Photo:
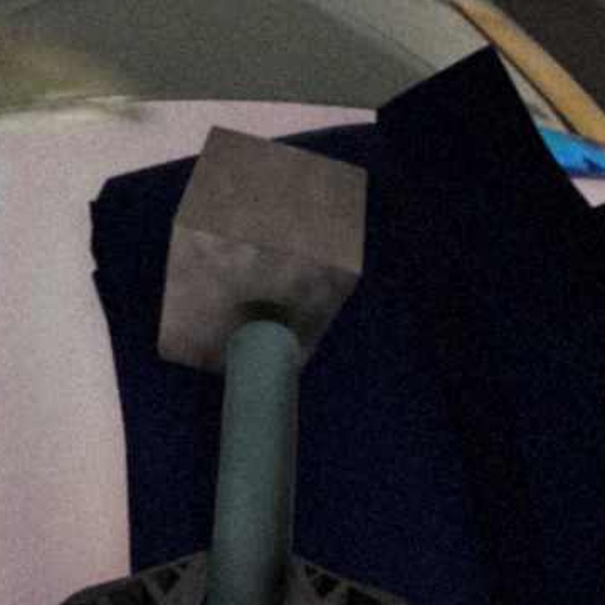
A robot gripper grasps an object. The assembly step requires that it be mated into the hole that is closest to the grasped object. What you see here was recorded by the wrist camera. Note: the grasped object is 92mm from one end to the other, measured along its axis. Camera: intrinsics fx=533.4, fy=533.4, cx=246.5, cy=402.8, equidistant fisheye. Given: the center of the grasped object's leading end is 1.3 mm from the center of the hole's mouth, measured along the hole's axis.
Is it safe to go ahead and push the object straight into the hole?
Not yet. Tilt the object's tail end 6.7° to the left and 6.4° nearer to the camera, pivoting on its leading end. Shift the object 2.2 mm nearer to the camera. Then guide it straight in.
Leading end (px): [264, 331]
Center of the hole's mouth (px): [266, 322]
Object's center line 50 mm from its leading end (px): [252, 526]
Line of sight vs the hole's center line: 54.6°
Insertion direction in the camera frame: [0.18, -0.88, 0.45]
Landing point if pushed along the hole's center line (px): [265, 326]
